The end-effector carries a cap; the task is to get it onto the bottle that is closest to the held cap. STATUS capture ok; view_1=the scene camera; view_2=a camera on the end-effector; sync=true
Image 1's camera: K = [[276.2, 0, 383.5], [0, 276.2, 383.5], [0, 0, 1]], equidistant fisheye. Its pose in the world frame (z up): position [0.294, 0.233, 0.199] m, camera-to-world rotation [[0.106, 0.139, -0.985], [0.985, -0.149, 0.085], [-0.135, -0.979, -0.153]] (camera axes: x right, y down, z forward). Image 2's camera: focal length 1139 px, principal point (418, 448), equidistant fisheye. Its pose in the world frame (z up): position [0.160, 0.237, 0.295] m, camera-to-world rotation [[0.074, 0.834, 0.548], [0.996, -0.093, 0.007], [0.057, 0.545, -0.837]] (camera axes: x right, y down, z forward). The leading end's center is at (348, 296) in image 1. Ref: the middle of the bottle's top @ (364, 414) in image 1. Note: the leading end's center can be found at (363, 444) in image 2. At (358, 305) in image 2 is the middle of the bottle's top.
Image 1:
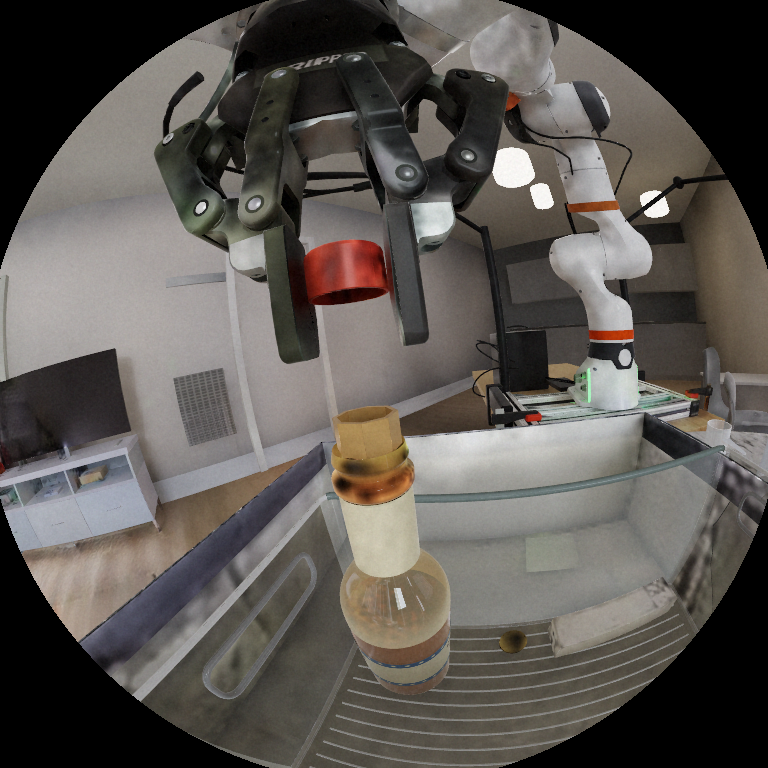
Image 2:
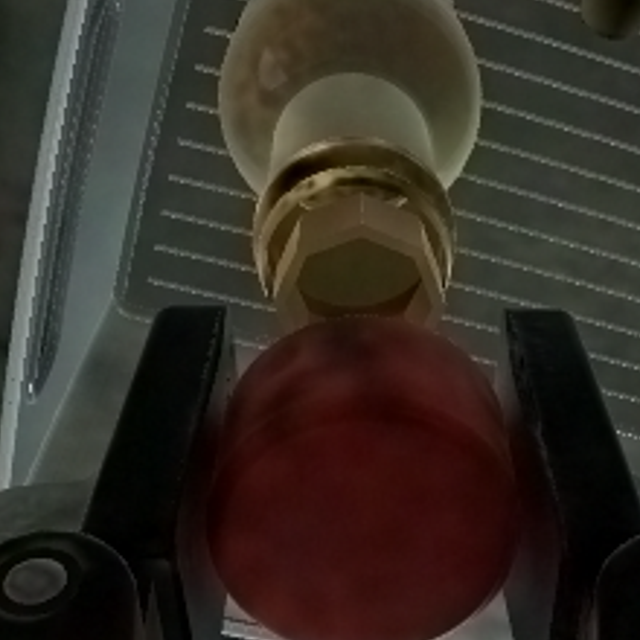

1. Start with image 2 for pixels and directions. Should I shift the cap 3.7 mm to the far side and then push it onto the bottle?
Yes. It's already straight, so go ahead.
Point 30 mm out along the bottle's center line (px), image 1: (349, 311)
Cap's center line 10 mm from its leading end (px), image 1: (344, 265)
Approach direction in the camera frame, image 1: [0.14, 0.98, 0.15]
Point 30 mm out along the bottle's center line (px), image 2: (361, 450)
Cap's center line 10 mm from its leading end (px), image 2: (366, 514)
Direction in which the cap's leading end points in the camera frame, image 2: [-0.06, -0.54, 0.84]
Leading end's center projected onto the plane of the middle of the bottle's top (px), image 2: (359, 275)
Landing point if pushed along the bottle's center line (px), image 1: (365, 410)
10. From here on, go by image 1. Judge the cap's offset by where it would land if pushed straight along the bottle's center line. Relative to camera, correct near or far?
Near
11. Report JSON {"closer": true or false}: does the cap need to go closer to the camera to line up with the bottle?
{"closer": true}
